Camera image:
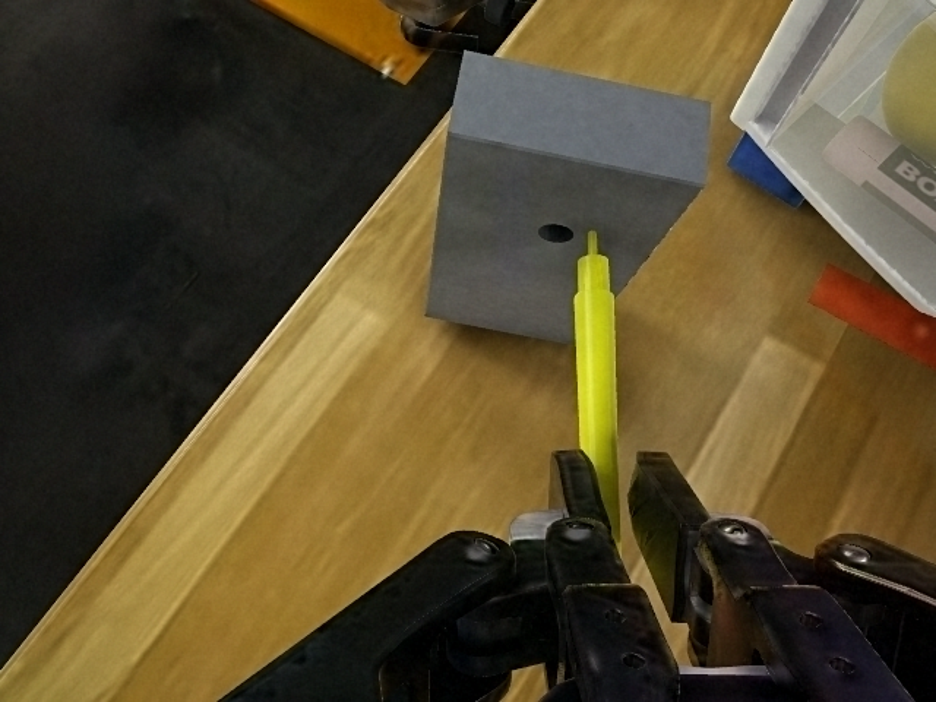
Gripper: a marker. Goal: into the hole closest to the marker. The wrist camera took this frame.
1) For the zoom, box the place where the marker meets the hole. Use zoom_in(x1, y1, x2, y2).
zoom_in(510, 160, 710, 360)
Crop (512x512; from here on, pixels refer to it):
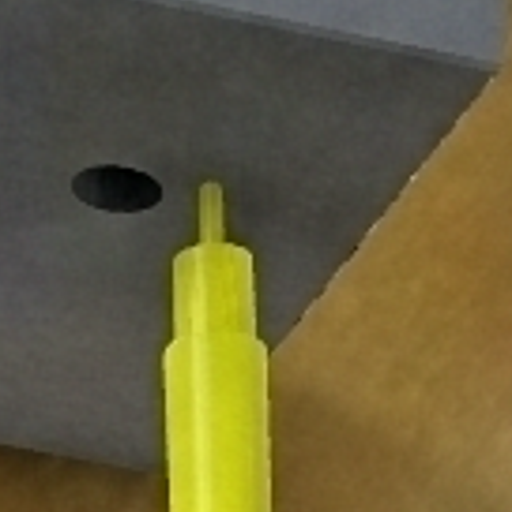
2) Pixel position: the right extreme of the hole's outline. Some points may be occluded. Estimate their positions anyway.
(163, 194)
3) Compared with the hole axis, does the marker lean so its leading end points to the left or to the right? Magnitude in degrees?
8° left
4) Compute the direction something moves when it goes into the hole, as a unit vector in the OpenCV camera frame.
[0.16, -0.93, 0.33]
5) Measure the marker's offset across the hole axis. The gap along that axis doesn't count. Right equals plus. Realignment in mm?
-10.3 mm
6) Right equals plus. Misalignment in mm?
10.3 mm
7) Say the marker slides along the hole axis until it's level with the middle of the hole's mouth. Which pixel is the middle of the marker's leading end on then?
(212, 167)
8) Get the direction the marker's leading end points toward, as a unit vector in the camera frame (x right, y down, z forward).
[0.03, -0.94, 0.34]
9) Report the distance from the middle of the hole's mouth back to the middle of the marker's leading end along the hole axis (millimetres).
2.0
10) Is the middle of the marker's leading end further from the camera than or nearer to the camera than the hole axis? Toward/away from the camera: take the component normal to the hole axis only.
Nearer
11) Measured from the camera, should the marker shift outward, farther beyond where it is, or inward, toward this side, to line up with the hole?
Outward
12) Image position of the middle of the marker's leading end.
(210, 183)
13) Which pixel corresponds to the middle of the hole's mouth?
(116, 189)
